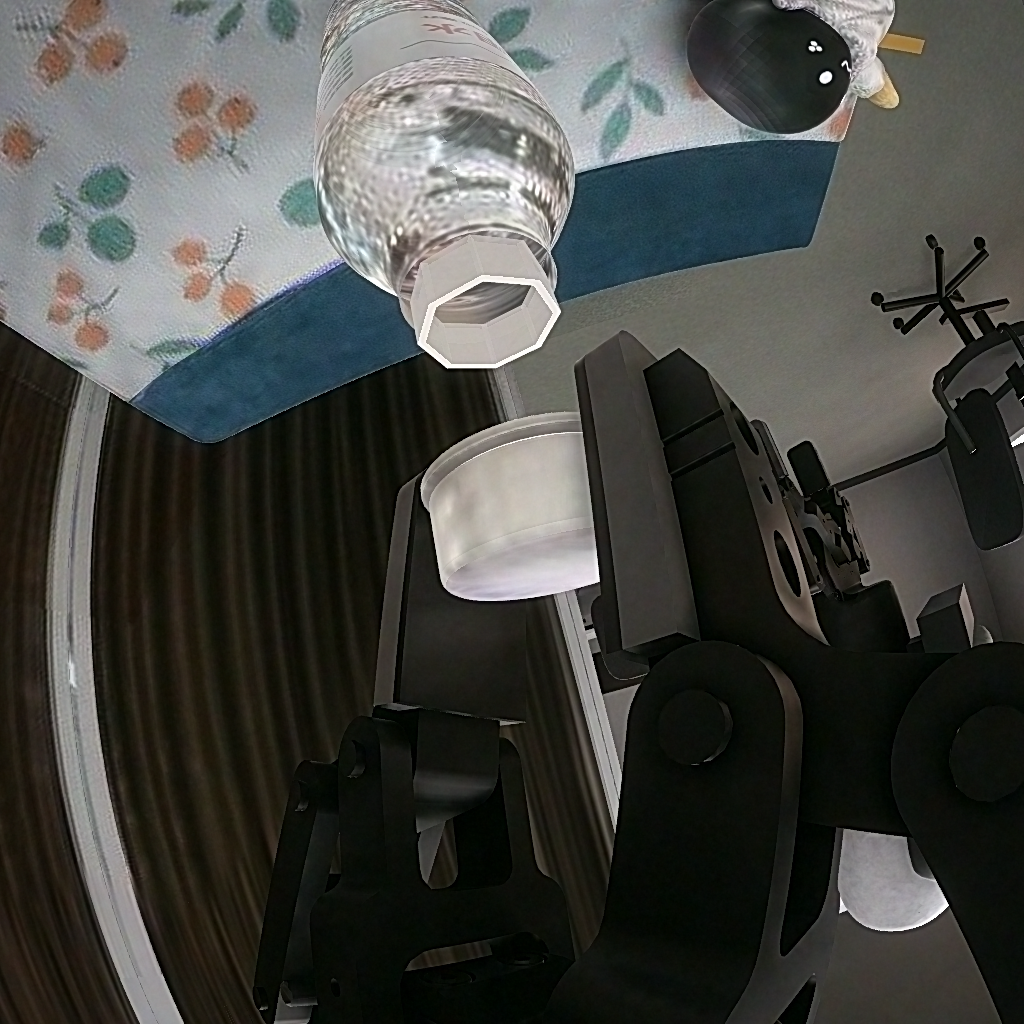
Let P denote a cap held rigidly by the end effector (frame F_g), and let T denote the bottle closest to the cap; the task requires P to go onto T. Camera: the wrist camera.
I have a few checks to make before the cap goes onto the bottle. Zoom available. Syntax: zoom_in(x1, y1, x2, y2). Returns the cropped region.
zoom_in(140, 30, 750, 640)
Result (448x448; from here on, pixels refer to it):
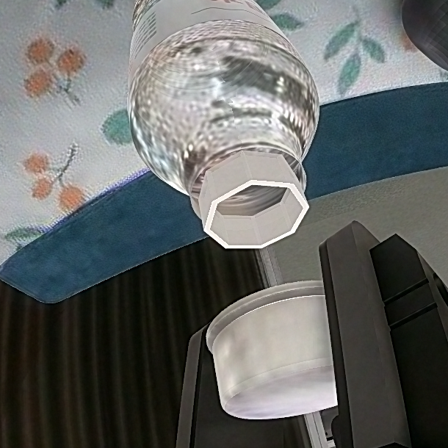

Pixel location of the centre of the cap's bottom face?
[290, 326]

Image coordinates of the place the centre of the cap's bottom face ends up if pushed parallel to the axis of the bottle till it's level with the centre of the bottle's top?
[253, 204]

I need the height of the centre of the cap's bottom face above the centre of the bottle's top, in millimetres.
32

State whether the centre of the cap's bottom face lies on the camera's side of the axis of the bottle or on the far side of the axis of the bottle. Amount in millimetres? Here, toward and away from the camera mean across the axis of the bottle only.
5 mm to the camera's side

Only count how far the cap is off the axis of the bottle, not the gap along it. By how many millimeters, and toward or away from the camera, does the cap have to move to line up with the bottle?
5 mm away from the camera.

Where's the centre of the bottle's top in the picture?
[256, 218]

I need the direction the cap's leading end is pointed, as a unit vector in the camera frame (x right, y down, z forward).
[-0.19, -0.91, 0.36]

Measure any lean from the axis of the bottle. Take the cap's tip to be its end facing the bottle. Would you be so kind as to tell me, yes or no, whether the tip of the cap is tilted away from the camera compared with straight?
Yes

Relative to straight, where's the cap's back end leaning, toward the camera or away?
It's leaning toward the camera.
